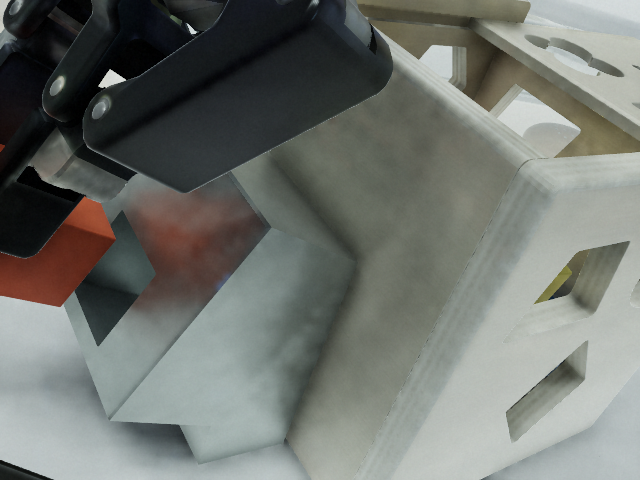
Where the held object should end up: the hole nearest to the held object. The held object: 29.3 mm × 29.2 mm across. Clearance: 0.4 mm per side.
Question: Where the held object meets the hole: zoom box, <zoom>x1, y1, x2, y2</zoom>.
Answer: <zoom>0, 130, 280, 410</zoom>
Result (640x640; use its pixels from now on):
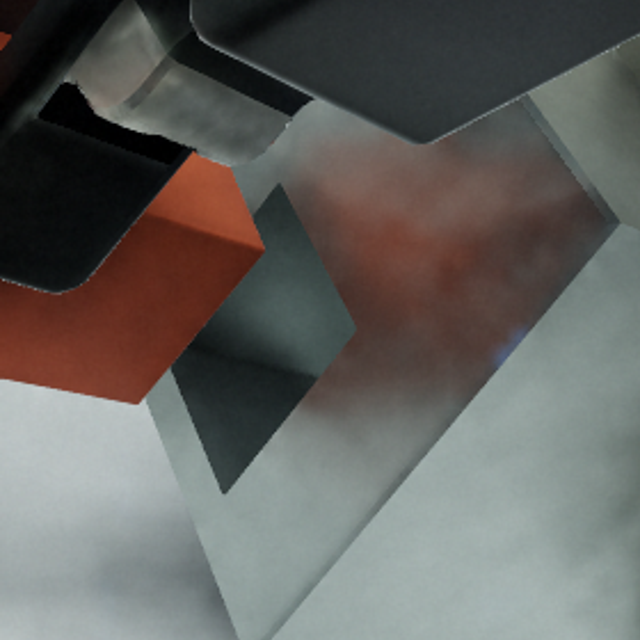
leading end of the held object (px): [173, 254]
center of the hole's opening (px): [252, 335]
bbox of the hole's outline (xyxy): [158, 181, 357, 497]
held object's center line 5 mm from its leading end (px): [140, 244]
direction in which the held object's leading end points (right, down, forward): [0.59, 0.25, 0.77]

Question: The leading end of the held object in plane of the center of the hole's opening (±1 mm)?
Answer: no
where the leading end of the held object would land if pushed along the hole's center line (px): [225, 268]

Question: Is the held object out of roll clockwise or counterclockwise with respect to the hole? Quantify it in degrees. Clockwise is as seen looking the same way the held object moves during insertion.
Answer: clockwise, 3°

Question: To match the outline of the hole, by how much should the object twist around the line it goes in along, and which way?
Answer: Anticlockwise, 3°.

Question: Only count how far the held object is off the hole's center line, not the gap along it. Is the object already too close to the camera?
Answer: No

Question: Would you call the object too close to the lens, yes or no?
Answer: No

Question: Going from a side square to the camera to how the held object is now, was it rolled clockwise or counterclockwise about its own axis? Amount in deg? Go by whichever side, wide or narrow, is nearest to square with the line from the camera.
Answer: clockwise, 35°
